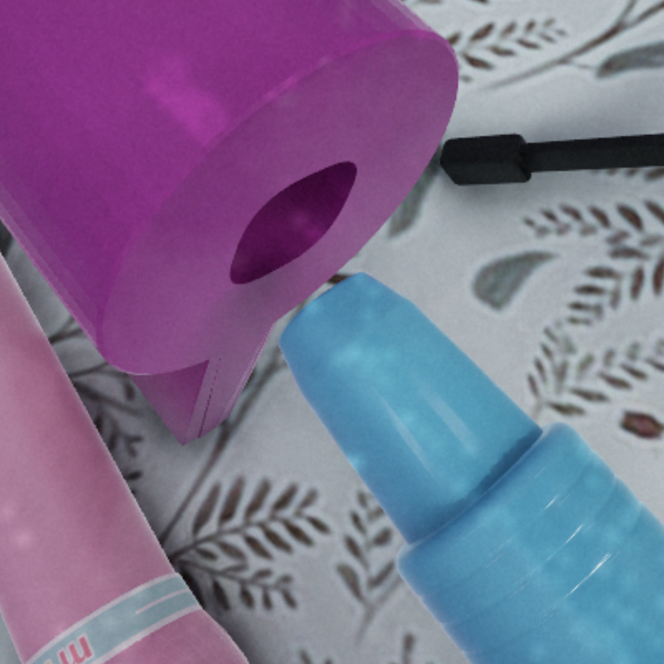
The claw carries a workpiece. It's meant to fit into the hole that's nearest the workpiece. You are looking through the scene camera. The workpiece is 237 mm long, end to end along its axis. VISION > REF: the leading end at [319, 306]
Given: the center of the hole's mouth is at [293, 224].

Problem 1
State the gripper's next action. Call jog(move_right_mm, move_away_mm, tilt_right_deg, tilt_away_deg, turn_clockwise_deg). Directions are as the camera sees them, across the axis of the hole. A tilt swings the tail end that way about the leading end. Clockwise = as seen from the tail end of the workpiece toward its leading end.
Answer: jog(5.8, 5.9, 1, -5, 0)
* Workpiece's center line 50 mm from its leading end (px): [549, 574]
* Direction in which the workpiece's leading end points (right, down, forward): [-0.63, -0.74, 0.25]
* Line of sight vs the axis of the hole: 68°
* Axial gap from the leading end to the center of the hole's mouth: 15.2 mm
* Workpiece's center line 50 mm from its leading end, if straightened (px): [559, 574]
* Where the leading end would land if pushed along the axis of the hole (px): [259, 238]
